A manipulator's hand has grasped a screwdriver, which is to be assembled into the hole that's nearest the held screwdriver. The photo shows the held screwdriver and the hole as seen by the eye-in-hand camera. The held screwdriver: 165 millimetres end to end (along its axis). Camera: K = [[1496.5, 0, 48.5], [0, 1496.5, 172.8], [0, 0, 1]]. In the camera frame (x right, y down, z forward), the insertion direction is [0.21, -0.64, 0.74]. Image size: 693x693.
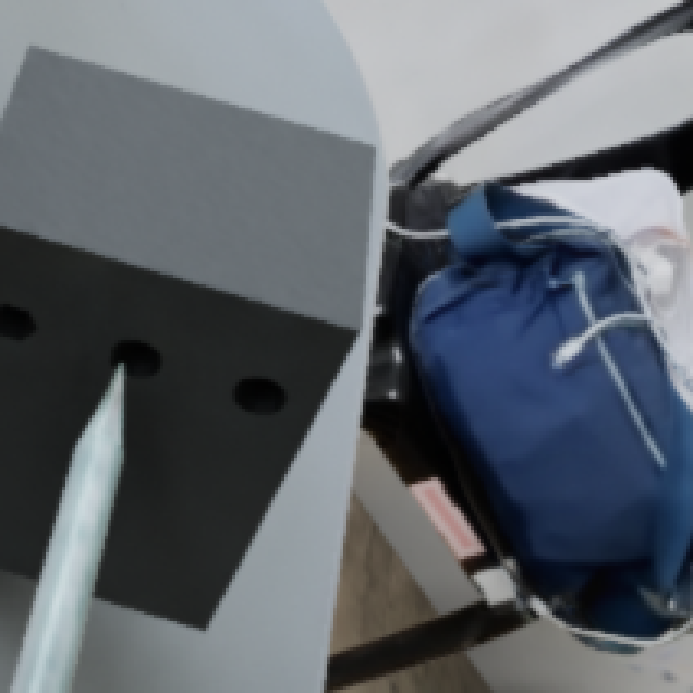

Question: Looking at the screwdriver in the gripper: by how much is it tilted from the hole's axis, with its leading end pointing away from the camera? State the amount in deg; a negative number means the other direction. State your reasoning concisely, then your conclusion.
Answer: Leading end at (118, 377)
30 mm back along its center line: (70, 568)
If it were straight, that would be at (69, 582)
The difference has a component of 13.0 px toward the camera
At about 5.24 px/mm, that's 13.0 / 5.24 = 2.5 mm
Its tail end leans asin(2.5 / 30) = 5° that way, so its leading end points away from the camera
Answer: 5
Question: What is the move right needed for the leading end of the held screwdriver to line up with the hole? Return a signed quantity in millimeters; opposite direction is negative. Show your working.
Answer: Leading end at (118, 377), hole at (135, 359)
Gap along the axis ≈ 3.4 mm
Pushed straight in, it lands at (122, 357)
Its miss has a component of 12.8 px left
Scale that way ≈ 8.01 px/mm
Offset = 12.8 / 8.01 = 1.6 mm
Answer: 1.6
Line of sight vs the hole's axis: 48°
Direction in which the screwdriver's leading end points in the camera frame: [0.21, -0.58, 0.79]
